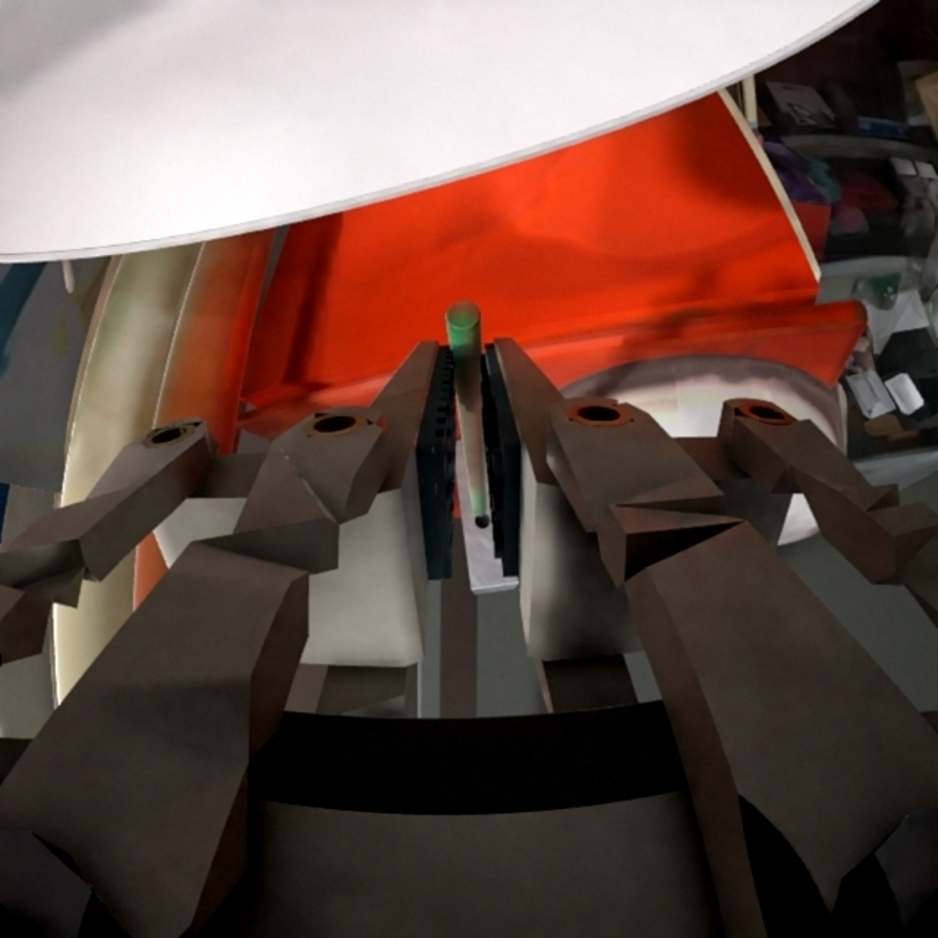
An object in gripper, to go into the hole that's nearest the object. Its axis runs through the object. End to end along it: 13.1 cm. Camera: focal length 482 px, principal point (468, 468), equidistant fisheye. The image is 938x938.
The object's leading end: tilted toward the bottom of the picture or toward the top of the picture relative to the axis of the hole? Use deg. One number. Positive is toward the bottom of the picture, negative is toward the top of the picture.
4
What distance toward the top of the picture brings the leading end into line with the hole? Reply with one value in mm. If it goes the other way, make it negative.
-0.4
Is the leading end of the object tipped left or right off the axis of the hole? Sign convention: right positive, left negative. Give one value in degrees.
0
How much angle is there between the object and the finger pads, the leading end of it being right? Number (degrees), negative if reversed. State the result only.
1
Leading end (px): (479, 508)
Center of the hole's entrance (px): (482, 520)
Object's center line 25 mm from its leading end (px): (477, 490)
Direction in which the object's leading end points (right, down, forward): [0.04, 0.35, 0.93]
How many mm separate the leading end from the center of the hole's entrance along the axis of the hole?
Can't tell exactly when looking along the axis: about 16 to 40 mm. A look from the side would settle it.
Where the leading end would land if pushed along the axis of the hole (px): (480, 519)
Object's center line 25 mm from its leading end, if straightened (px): (477, 494)
